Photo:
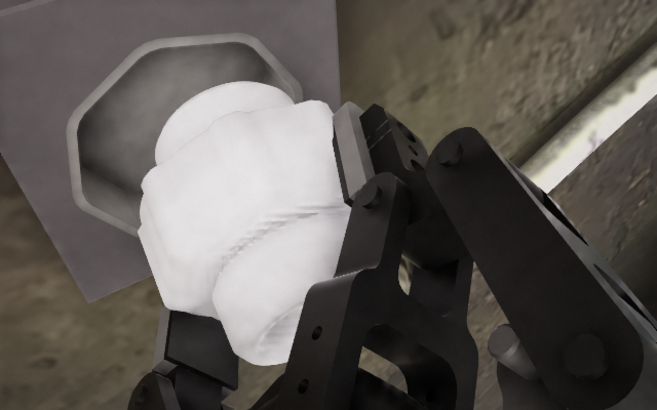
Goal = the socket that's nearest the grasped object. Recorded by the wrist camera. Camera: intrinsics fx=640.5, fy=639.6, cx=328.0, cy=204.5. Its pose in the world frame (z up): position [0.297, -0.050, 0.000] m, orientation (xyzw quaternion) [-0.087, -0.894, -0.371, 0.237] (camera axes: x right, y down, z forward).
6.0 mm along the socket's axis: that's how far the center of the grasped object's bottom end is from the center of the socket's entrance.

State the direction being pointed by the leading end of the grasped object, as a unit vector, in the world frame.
[-0.05, -0.21, -0.98]
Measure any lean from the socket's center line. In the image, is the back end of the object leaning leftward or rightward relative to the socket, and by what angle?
Leftward, 7°
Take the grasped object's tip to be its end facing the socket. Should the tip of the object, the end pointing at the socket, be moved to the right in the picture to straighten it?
No
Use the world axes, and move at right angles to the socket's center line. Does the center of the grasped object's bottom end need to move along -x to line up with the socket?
No
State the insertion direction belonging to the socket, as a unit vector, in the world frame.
[0.00, 0.00, -1.00]
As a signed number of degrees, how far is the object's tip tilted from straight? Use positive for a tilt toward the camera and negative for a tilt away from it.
+10°
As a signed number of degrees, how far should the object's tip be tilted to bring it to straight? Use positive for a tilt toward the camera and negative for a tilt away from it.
-10°
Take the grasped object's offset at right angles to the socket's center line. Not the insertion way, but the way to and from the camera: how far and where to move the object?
3.0 mm farther from the camera
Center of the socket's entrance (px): (193, 145)
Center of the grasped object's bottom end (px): (225, 132)
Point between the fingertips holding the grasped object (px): (279, 212)
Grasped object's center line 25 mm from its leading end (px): (257, 197)
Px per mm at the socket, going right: 3.4
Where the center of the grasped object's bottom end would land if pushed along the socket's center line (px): (217, 120)
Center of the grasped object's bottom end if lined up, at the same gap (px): (201, 156)
